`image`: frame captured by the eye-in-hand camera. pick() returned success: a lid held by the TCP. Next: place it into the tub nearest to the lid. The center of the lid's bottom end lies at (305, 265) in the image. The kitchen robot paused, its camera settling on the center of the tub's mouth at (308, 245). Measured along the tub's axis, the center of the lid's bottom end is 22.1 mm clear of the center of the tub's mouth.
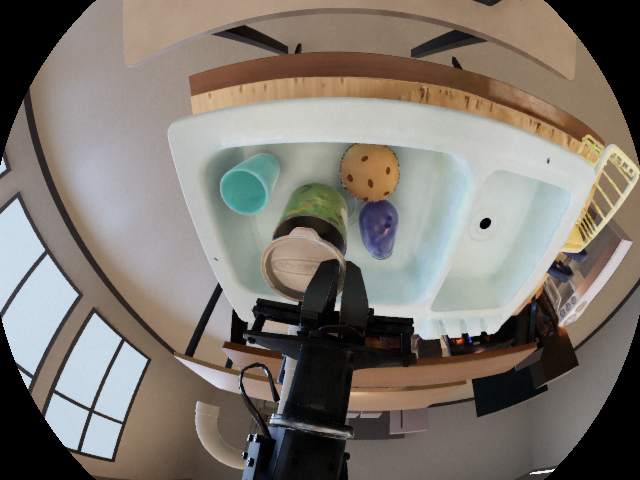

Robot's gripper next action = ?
Tilt the lid's rear end 3.0° to the right and 8.8° further from the camera, pivoting on its leading end. Move the lid 0.7 mm to the left. Then slide it straight in.

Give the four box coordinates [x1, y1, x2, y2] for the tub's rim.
[274, 215, 344, 270]

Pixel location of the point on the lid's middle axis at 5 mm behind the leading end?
(303, 269)

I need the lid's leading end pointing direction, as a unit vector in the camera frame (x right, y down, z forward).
[0.14, -0.50, 0.86]

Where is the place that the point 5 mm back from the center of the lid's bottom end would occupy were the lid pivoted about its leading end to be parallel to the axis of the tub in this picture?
(304, 270)

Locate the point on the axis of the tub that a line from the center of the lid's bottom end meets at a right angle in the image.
(304, 264)

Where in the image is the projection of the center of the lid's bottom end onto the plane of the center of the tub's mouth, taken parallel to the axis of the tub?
(309, 246)
